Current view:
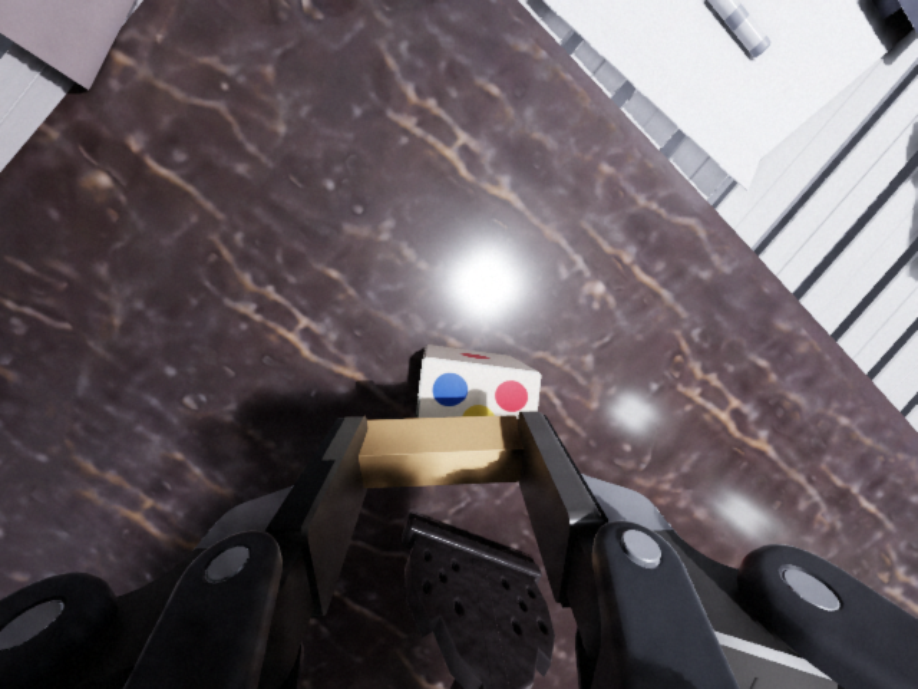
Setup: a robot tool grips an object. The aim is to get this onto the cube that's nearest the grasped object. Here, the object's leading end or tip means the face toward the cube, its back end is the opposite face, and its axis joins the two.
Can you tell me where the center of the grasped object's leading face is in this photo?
(441, 433)
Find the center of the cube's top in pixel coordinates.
(476, 422)
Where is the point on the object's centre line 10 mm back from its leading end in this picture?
(442, 456)
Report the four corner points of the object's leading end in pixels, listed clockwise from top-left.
(364, 419), (515, 414), (511, 445), (368, 451)
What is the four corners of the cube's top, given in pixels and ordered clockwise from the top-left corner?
(417, 358), (542, 366), (530, 481), (409, 478)
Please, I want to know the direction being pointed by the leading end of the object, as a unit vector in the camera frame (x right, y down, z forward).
[-0.08, -0.41, 0.91]
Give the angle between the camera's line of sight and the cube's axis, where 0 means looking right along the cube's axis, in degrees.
22
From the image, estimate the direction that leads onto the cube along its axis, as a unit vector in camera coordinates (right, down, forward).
[-0.08, -0.10, 0.99]
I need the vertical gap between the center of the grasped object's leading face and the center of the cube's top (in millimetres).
36.6
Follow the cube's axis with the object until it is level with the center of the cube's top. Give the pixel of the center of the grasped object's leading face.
(439, 400)
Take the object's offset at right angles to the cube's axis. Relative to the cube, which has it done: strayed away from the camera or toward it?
toward
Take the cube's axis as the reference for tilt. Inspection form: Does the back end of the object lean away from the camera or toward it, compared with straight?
The back end leans 18° away from the camera.
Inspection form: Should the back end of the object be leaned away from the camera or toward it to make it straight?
The back end should be leaned 18° toward the camera.
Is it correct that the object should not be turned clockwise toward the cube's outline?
No
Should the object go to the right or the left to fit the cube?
It should go to the right.
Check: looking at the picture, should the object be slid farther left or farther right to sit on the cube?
Farther right
